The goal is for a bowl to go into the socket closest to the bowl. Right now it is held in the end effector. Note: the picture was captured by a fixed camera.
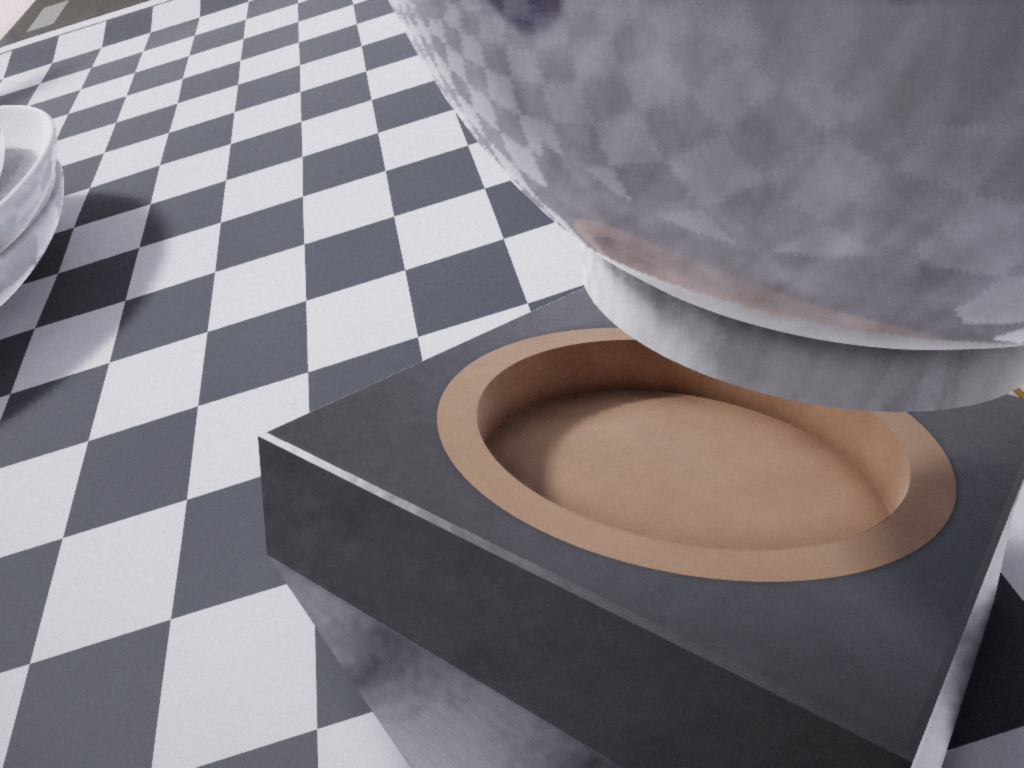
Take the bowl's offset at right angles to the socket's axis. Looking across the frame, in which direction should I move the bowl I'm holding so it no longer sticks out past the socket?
To the left.
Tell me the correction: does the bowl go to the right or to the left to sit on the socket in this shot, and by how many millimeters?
To the left, 11.5 millimeters
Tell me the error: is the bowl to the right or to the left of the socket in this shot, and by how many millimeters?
To the right, 11.5 millimeters
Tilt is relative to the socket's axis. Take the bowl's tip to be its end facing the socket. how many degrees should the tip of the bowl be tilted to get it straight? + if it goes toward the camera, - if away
+7°
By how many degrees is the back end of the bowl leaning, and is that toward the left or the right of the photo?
2°, toward the right.
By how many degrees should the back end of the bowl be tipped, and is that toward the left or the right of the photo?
2°, toward the left.
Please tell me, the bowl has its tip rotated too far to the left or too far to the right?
Too far to the left.
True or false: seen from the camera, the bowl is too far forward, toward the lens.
True
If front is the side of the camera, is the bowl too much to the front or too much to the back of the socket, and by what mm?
Too much to the front, 24.5 mm.
